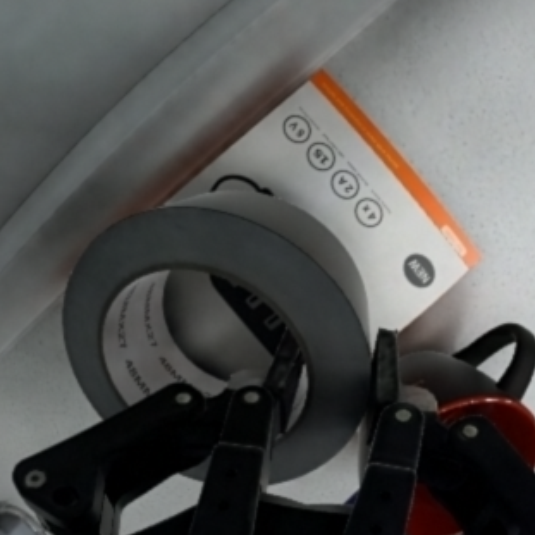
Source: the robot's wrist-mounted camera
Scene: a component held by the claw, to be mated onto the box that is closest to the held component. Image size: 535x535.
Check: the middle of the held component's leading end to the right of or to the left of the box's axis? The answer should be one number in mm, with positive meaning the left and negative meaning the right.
5.5
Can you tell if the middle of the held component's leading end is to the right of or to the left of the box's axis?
Left
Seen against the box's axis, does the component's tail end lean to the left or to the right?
Left
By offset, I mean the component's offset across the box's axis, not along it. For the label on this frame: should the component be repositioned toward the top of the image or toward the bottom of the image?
Top
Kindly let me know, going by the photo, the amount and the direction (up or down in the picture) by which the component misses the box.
Down, 9.3 mm
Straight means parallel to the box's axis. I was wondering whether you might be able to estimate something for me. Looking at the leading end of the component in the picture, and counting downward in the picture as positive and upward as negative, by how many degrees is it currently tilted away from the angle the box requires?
-8°
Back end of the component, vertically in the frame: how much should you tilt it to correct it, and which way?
8°, up
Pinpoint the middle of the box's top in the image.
(254, 290)
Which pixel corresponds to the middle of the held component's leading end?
(237, 316)
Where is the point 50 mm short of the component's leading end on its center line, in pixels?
(196, 371)
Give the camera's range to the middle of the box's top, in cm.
19.6 cm
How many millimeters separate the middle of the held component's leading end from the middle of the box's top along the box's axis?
Can't tell exactly from nearly end-on: about 9 to 30 mm. A look from the side would settle it.
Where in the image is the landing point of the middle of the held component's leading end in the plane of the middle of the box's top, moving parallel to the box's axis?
(243, 308)
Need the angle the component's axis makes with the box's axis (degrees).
10°
